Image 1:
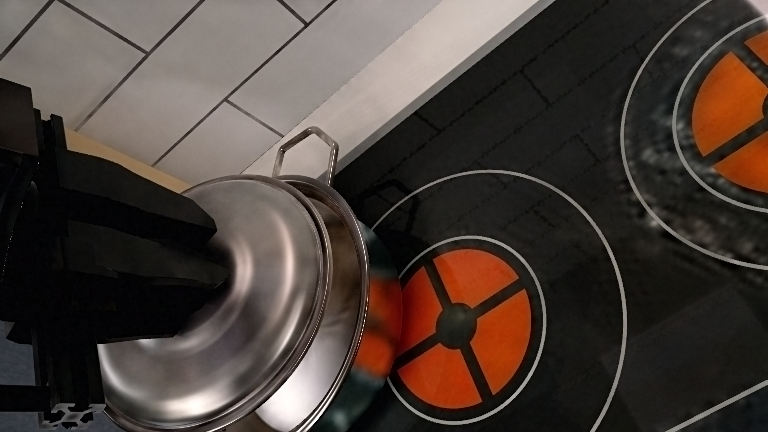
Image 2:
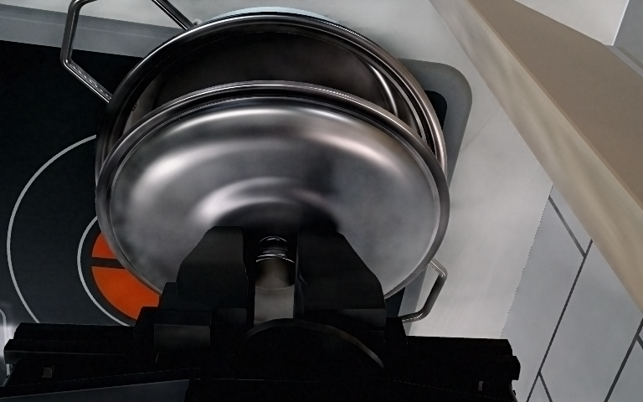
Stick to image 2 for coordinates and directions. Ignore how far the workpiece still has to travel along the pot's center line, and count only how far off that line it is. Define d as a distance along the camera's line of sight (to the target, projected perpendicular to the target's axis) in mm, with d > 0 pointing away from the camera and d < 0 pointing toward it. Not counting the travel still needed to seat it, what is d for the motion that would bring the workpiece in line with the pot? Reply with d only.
0.9
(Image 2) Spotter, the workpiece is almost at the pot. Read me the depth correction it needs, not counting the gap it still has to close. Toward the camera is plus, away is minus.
-0.9 mm
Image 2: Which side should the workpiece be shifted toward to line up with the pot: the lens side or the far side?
the far side
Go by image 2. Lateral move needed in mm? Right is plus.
-0.7 mm
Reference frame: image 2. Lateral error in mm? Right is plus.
0.7 mm
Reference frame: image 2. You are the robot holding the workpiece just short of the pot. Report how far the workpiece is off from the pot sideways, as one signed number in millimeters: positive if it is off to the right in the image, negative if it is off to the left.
+0.7 mm
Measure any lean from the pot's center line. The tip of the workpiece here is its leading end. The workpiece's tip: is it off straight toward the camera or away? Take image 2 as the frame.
Toward, by 15.9°.
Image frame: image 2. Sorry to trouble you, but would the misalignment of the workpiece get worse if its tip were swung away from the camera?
No
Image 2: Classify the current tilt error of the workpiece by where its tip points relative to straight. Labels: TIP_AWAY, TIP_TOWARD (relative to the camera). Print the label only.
TIP_TOWARD
